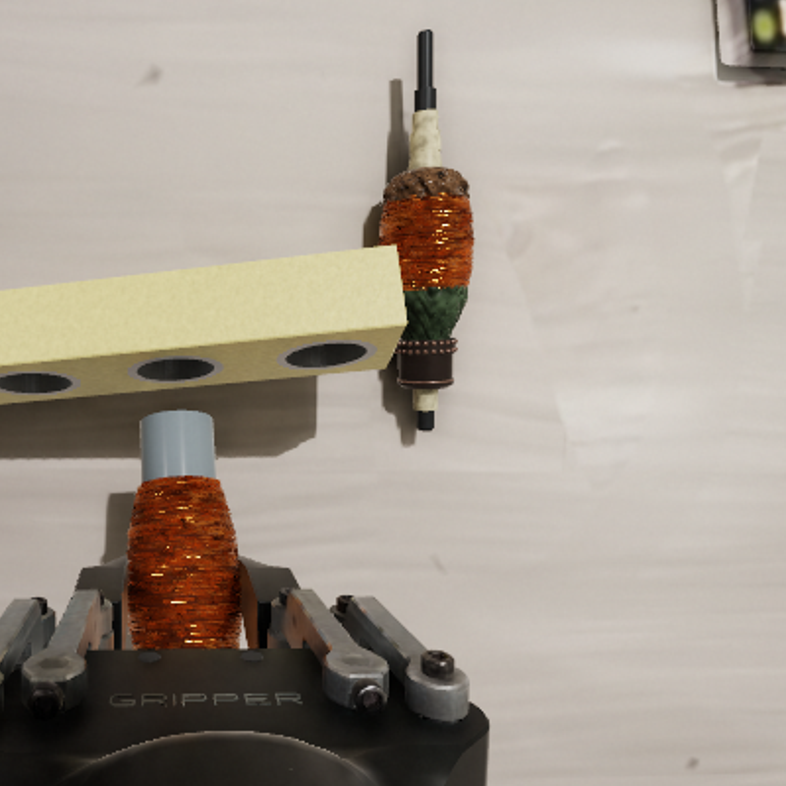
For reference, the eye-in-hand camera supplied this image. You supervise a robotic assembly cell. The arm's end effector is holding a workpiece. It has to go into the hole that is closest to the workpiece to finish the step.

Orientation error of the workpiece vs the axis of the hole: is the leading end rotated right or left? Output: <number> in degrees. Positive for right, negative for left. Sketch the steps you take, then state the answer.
Leading end at (176, 421)
50 mm back along its center line: (182, 572)
If it were straight, that would be at (184, 572)
The difference has a component of 1.2 px left
At about 3.12 px/mm, that's 1.2 / 3.12 = 0.4 mm
Its rear end leans asin(0.4 / 50) = 0° that way
Final answer: 0

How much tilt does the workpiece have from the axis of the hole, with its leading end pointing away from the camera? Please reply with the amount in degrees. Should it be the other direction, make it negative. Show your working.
If it were straight, the workpiece would be seen about 78° from end-on
It's seen about 73° from end-on
Its rear end leans 78 - 73 = 5° toward the camera, so its leading end points away from the camera
Final answer: 5
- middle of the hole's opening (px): (175, 370)
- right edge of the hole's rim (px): (214, 368)
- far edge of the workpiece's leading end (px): (176, 431)
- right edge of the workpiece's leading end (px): (212, 420)
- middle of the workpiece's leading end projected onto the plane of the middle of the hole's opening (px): (173, 370)
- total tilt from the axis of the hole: 5°
